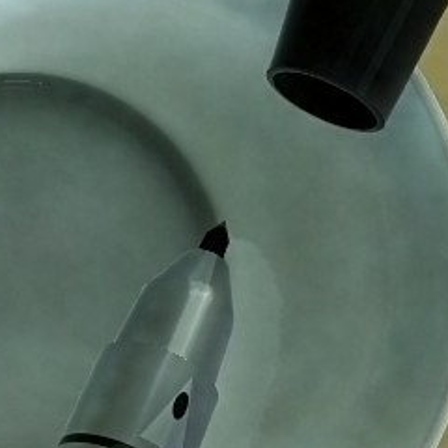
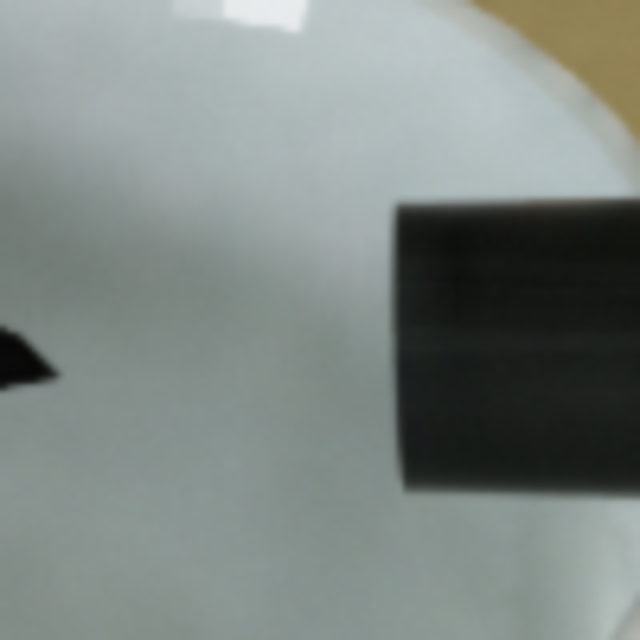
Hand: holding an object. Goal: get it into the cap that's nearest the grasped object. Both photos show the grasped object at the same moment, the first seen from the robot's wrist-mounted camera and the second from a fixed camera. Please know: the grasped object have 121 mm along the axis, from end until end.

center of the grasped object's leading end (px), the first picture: (225, 220)
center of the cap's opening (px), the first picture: (324, 100)
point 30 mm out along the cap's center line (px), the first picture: (218, 314)
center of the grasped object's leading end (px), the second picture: (63, 378)
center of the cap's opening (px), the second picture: (398, 348)
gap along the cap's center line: 18.4 mm
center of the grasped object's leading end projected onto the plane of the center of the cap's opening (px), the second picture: (401, 371)
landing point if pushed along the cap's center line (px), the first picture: (288, 92)
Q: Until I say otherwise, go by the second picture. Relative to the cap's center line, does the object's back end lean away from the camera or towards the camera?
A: towards
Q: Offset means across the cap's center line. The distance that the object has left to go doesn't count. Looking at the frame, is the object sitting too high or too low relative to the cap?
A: Too low
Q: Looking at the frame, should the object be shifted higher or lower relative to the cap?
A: Higher
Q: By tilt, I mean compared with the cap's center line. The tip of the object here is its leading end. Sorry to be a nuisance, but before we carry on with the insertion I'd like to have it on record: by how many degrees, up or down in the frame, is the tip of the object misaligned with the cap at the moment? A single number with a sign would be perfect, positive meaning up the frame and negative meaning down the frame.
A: -18°
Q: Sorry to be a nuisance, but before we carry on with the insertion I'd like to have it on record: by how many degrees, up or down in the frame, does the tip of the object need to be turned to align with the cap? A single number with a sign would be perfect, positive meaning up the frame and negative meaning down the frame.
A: +18°
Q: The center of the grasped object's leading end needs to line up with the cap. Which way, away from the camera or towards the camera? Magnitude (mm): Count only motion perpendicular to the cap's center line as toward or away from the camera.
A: 5.5 mm towards
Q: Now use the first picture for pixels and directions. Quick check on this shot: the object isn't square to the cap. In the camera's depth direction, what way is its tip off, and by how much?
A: Away from the camera, 22°
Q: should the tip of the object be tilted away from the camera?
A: no
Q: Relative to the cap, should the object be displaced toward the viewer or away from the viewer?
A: Toward the viewer
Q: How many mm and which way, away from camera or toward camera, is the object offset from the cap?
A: 3.5 mm away from the camera.
